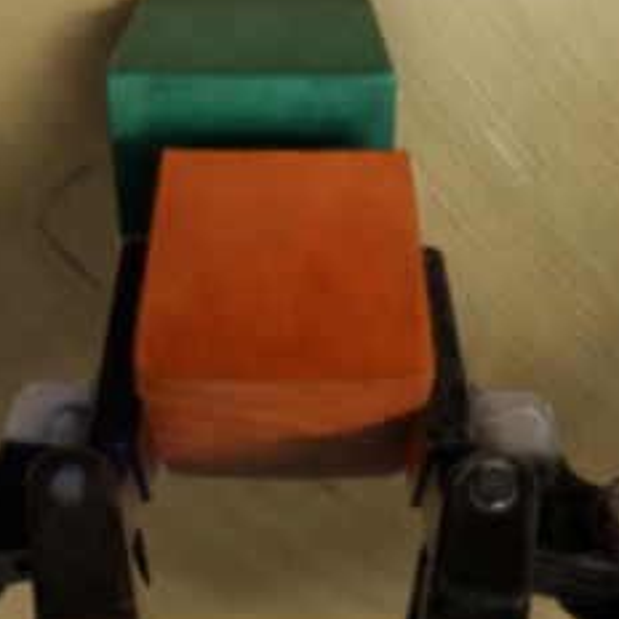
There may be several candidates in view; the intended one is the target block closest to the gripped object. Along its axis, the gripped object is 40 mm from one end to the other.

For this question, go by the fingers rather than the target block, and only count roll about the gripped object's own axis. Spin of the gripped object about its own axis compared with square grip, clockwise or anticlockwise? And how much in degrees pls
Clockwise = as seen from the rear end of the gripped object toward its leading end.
Anticlockwise, 1°

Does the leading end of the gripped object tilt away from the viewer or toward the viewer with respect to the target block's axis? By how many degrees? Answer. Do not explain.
Toward, 19°

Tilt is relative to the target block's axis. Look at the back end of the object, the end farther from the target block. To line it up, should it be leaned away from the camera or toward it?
Toward it

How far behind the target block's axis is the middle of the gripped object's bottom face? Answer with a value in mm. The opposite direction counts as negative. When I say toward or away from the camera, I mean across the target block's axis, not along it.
-0.4

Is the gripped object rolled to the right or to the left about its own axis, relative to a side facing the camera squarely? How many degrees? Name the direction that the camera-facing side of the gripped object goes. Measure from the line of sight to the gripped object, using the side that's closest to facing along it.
Left, 1°

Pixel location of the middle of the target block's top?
(252, 202)

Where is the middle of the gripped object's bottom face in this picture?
(286, 224)

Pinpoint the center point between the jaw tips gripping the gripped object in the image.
(284, 274)

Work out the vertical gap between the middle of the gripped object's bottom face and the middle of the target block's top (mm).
7.6 mm

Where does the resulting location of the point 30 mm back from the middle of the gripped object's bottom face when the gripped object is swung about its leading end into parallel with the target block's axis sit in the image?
(285, 338)

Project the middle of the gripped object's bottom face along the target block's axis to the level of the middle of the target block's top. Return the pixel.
(286, 201)
